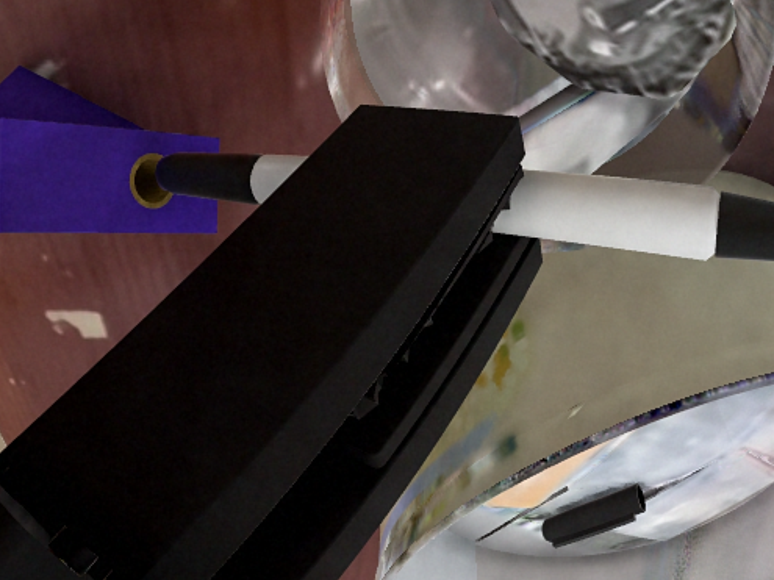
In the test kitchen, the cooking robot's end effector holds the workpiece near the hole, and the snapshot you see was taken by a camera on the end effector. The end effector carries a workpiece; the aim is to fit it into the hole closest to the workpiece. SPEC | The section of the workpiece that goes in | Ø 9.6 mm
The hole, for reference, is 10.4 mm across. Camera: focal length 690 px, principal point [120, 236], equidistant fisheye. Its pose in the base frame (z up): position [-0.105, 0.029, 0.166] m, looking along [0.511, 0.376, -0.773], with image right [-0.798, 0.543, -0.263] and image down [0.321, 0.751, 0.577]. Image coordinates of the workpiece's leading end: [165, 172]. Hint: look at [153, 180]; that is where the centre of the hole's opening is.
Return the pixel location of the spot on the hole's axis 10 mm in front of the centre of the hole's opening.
[178, 180]

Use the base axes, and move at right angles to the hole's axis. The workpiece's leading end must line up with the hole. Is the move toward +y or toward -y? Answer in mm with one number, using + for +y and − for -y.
3.1

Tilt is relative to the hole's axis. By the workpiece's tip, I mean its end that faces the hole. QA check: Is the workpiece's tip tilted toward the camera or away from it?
The tip is tilted 7° toward the camera.

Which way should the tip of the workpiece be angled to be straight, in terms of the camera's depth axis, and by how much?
Away from the camera, 7°

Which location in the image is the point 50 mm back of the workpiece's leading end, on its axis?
[359, 187]

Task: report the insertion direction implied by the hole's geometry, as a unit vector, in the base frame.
[0.83, 0.00, -0.56]

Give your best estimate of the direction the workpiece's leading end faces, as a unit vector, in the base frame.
[0.85, -0.13, -0.51]

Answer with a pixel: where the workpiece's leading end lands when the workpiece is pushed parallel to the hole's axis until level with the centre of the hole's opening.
[143, 173]

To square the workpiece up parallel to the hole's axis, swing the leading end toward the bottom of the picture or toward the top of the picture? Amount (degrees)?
down, 4°

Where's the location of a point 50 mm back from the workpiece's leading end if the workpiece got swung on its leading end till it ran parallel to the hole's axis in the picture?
[338, 168]

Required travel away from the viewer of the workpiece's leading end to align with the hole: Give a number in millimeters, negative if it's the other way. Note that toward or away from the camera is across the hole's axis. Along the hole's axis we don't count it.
2.8

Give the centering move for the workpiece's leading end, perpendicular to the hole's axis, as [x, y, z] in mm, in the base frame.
[-0.6, 3.1, -0.9]

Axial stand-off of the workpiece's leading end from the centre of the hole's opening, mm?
9.2 mm

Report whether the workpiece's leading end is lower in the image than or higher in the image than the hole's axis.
higher

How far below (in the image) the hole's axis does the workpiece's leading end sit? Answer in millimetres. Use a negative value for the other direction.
-1.8
